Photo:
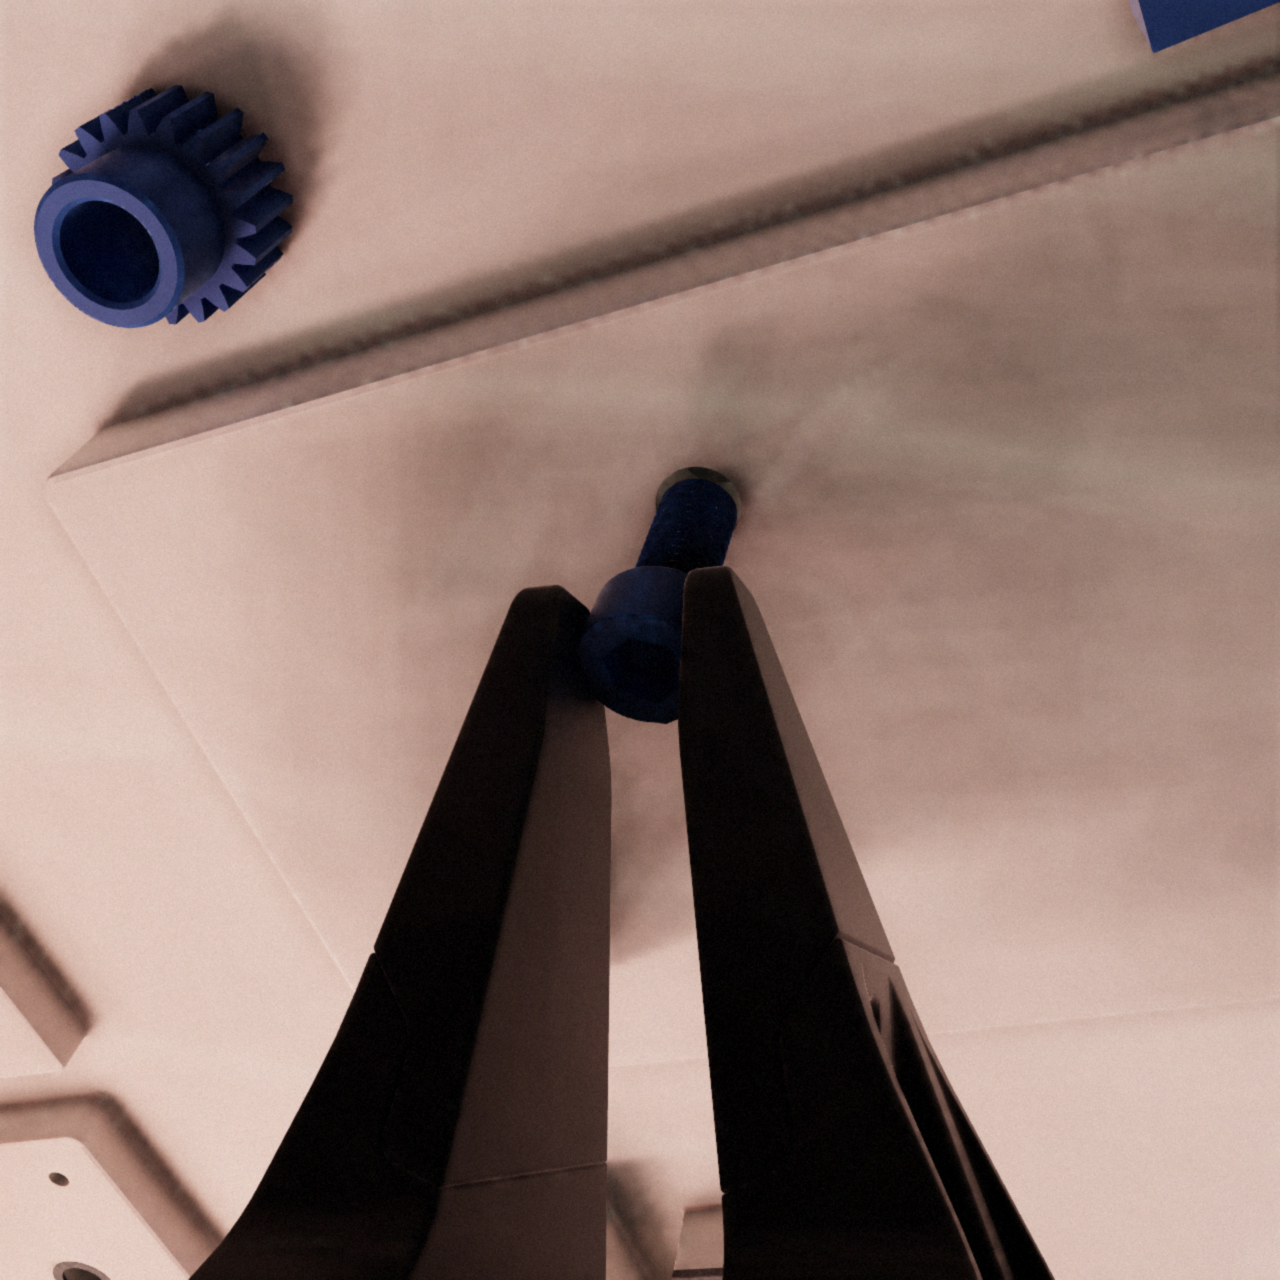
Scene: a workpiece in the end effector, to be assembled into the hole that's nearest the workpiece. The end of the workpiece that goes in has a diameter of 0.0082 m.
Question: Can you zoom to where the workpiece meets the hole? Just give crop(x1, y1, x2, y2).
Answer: crop(480, 390, 800, 710)
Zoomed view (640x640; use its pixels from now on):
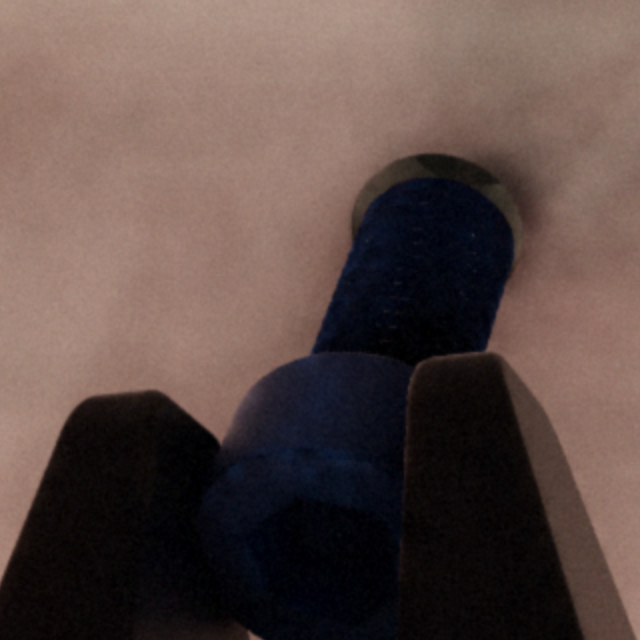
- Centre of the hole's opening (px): (437, 232)
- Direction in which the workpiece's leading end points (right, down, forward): [0.22, -0.59, 0.77]
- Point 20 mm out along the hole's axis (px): (374, 433)
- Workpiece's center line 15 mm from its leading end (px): (379, 400)
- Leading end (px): (438, 238)
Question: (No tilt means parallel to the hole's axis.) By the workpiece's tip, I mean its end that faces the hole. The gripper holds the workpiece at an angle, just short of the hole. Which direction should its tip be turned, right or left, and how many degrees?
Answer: Left, 2 degrees
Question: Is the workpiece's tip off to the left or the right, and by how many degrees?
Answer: The right, 2°
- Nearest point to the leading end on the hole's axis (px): (434, 240)
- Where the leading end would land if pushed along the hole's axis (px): (441, 231)
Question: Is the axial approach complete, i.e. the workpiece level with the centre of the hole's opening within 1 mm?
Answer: Yes
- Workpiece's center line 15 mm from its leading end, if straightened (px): (392, 386)
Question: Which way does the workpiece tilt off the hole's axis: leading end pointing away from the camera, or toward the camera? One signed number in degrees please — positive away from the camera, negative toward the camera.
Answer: -4
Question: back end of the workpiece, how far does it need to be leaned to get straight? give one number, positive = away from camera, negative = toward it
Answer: -4°
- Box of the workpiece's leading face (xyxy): [363, 171, 514, 304]
